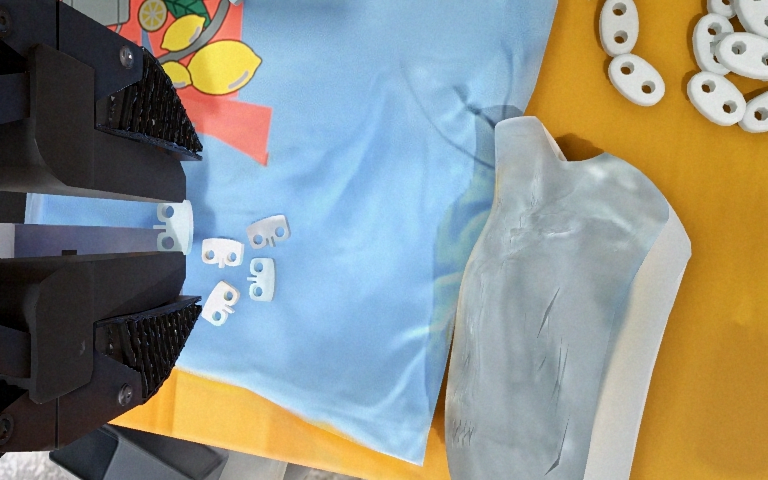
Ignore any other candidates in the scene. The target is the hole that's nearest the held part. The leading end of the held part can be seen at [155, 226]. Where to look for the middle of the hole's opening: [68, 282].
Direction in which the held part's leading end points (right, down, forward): [-0.99, -0.01, 0.11]
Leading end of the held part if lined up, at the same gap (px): [136, 286]
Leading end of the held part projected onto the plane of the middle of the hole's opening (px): [90, 225]
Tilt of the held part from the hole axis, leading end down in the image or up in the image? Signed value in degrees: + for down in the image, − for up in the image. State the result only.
1
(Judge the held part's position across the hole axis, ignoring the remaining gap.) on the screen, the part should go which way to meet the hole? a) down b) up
a
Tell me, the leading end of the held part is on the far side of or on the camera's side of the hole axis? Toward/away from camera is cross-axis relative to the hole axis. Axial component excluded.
Far side
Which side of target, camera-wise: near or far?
Far.
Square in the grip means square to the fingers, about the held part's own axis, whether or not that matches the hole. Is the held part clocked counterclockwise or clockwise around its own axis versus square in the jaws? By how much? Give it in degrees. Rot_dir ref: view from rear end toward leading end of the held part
0 deg
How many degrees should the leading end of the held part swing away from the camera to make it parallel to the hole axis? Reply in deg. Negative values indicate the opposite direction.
6
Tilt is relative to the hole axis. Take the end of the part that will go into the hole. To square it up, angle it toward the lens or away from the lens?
Away from the lens
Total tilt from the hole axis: 6 deg
